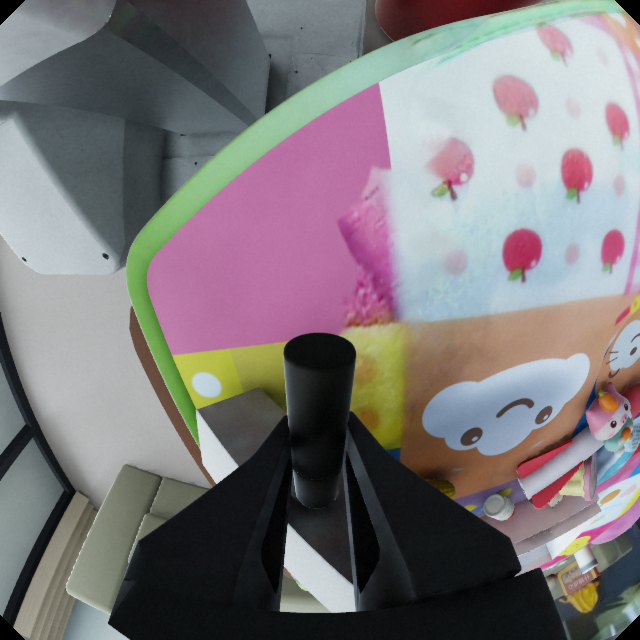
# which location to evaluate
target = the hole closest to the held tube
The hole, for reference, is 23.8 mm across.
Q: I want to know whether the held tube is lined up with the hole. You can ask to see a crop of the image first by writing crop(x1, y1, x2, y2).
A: crop(220, 360, 440, 580)
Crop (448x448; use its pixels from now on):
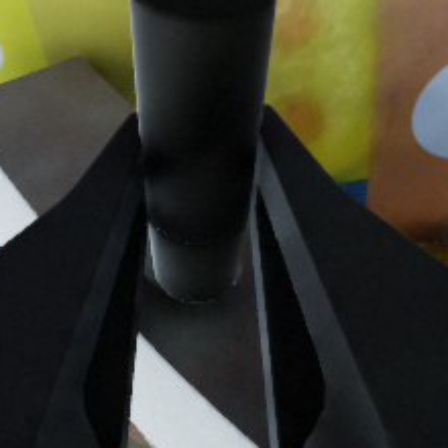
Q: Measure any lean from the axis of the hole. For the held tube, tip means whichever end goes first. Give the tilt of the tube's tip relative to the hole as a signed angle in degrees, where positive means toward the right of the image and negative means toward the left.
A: +9°
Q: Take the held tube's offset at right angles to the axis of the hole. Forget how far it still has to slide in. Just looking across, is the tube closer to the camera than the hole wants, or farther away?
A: closer
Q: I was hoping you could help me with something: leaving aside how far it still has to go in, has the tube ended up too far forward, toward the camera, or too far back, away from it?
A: forward
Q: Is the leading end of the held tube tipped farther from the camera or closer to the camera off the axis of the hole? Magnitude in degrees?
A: 2° farther
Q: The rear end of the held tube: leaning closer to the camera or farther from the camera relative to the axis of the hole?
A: closer
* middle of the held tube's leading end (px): (196, 269)
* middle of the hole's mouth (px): (191, 255)
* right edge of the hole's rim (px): (242, 270)
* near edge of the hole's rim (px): (176, 297)
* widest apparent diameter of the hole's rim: 106 px
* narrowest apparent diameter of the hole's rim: 84 px
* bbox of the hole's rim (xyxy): [137, 214, 243, 300]
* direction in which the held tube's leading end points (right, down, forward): [-0.02, 0.90, 0.43]
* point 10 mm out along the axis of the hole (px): (198, 231)
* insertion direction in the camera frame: [-0.18, 0.89, 0.43]
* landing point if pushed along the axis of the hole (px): (194, 274)
